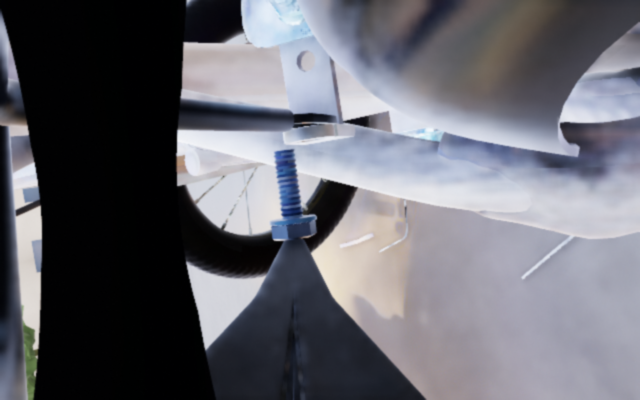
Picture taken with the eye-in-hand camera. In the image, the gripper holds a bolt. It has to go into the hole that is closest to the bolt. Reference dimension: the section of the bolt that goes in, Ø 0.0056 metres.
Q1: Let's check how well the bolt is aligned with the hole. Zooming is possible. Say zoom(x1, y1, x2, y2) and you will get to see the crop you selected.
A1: zoom(220, 100, 400, 280)
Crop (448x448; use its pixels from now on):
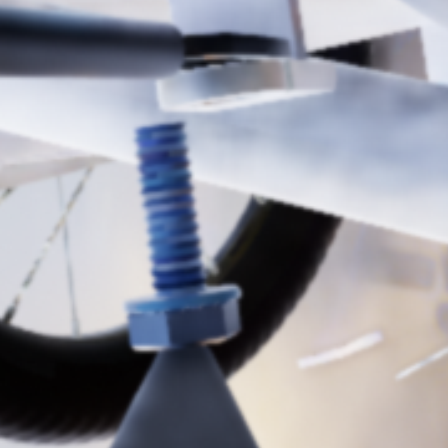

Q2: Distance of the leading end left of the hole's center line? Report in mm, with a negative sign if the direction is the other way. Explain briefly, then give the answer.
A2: Leading end at (158, 126), hole at (224, 100)
Gap along the axis ≈ 1.0 mm
Pushed straight in, it lands at (157, 116)
Its miss has a component of 68.3 px left
Scale that way ≈ 10.27 px/mm
Offset = 68.3 / 10.27 = 6.7 mm
Answer: 6.7
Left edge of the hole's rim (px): (185, 105)
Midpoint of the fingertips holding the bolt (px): (184, 389)
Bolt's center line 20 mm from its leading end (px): (184, 322)
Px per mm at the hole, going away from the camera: 0.8
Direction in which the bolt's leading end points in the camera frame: [-0.13, -0.99, -0.04]
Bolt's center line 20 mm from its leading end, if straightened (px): (186, 322)
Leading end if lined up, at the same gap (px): (225, 111)
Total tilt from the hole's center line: 0 degrees
